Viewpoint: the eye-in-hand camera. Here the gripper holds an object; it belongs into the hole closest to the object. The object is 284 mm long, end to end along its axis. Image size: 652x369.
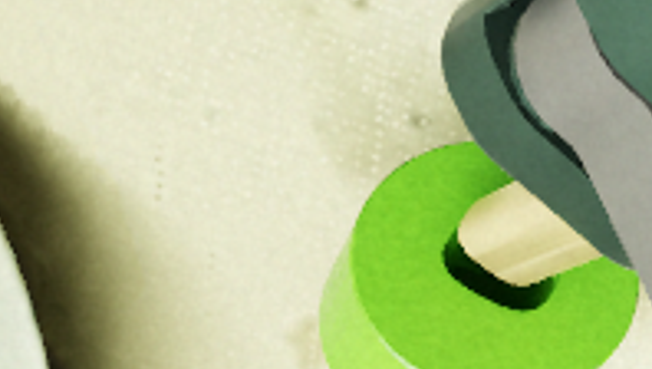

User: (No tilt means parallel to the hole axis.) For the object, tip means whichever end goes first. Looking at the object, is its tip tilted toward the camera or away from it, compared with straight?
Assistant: away
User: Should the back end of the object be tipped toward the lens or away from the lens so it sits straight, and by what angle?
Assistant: Away from the lens, 10°
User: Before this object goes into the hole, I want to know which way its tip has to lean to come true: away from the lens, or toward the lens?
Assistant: Toward the lens
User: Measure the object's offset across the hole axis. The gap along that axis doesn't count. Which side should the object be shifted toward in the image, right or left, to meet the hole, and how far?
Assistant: Right, 2.0 mm
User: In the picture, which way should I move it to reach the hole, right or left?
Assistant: right
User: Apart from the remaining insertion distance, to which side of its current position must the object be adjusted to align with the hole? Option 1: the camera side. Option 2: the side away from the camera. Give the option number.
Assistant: 1
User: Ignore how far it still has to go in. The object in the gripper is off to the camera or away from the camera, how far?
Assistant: Away from the camera, 1.7 mm.
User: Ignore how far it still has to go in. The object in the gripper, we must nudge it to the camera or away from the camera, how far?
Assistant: To the camera, 1.7 mm.
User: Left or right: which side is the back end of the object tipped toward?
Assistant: Right
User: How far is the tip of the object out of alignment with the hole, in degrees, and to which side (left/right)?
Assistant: 15 degrees, left
